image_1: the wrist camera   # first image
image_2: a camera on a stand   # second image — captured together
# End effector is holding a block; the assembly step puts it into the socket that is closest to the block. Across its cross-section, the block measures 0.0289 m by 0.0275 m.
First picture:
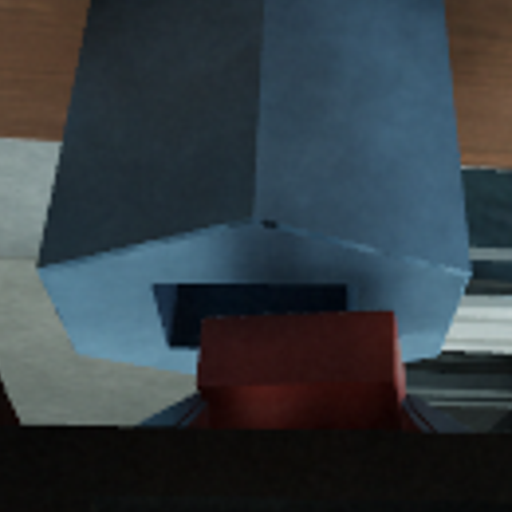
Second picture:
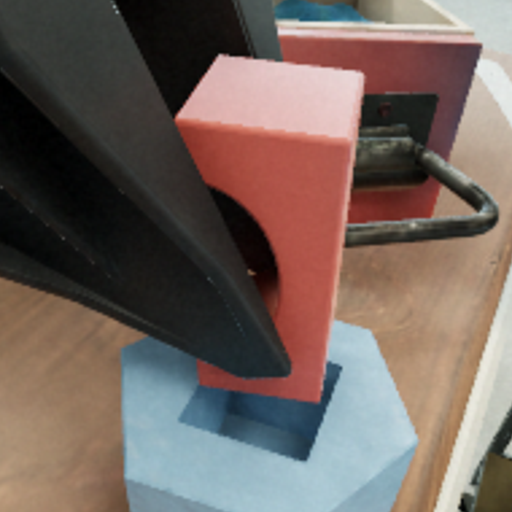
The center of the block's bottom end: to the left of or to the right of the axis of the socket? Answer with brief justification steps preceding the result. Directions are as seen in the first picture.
Leading end at (309, 346), socket at (257, 318)
Gap along the axis ≈ 4.9 mm
Pushed straight in, it lands at (309, 314)
Its miss has a component of 51.8 px to the right
Scale that way ≈ 6.18 px/mm
Offset = 51.8 / 6.18 = 8.4 mm
Answer: Right
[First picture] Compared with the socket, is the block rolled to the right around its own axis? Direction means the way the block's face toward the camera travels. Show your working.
Across its leading end, its midline runs from (219, 349) to (400, 343)
Matched to the socket, that would run from (217, 344) to (400, 348)
So it's rolled about 9° to the left
Answer: No
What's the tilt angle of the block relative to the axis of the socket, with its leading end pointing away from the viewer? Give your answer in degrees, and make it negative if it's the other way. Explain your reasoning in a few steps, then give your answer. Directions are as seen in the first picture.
Leading end at (309, 346)
10 mm back along its center line: (307, 414)
If it were straight, that would be at (308, 415)
The difference has a component of 0.9 px toward the viewer
At about 1.85 px/mm, that's 0.9 / 1.85 = 0.5 mm
Its tail end leans asin(0.5 / 10) = 3° that way, so its leading end points away from the viewer
Answer: 3
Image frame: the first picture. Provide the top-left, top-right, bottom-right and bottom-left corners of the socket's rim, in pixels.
(150, 283), (360, 284), (349, 349), (167, 348)
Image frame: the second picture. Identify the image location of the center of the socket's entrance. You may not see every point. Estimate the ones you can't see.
(265, 391)
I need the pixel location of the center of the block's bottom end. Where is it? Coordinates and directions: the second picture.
(270, 351)
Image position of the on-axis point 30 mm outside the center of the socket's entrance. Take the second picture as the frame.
(275, 291)
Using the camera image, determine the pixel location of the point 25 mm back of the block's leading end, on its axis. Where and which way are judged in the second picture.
(272, 266)
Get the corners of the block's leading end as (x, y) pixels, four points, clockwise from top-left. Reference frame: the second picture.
(227, 305), (333, 320), (319, 405), (197, 387)
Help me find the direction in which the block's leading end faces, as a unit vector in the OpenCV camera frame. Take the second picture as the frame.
[-0.06, 0.69, 0.72]
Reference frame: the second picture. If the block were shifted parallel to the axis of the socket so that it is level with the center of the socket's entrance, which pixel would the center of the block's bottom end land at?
(268, 365)
